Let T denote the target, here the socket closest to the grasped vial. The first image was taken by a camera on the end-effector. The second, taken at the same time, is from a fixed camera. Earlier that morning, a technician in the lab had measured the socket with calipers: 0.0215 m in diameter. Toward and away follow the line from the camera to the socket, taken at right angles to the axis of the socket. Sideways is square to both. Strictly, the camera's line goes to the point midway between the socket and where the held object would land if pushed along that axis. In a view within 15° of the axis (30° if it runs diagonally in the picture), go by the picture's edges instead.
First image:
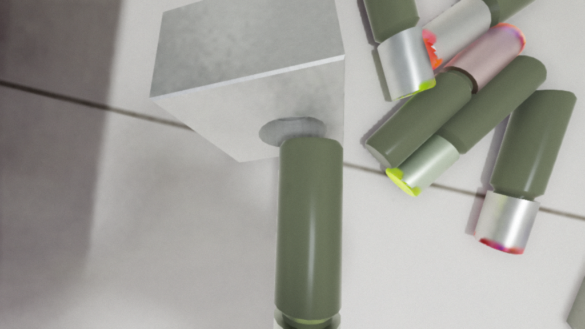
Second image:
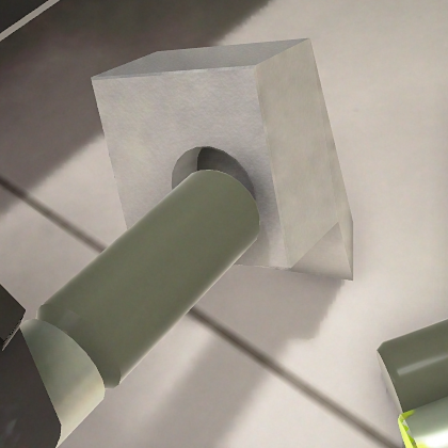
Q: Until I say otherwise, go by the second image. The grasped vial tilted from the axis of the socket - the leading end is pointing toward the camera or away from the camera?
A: Toward
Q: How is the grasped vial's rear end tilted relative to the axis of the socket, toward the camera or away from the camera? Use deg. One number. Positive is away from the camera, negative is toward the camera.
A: 13.7
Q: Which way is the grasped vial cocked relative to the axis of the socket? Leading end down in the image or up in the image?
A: Up
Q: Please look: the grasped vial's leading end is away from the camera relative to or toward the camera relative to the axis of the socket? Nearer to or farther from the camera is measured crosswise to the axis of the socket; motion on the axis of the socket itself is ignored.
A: Toward
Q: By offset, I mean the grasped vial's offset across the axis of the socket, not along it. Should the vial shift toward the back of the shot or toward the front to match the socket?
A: Toward the back
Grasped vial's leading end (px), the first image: [311, 143]
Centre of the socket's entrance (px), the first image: [292, 133]
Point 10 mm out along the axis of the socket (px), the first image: [295, 163]
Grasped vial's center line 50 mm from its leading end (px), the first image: [307, 310]
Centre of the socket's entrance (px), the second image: [212, 192]
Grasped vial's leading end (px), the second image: [226, 204]
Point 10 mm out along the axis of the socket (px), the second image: [188, 209]
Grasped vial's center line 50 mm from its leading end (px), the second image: [65, 359]
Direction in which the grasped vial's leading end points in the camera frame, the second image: [0.53, -0.54, 0.66]
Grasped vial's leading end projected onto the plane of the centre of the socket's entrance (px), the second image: [234, 198]
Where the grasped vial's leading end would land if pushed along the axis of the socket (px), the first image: [309, 133]
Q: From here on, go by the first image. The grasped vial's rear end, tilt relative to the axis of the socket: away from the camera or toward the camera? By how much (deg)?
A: Away, 13.2°
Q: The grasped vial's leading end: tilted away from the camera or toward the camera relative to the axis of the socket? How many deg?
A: Toward, 13.2°
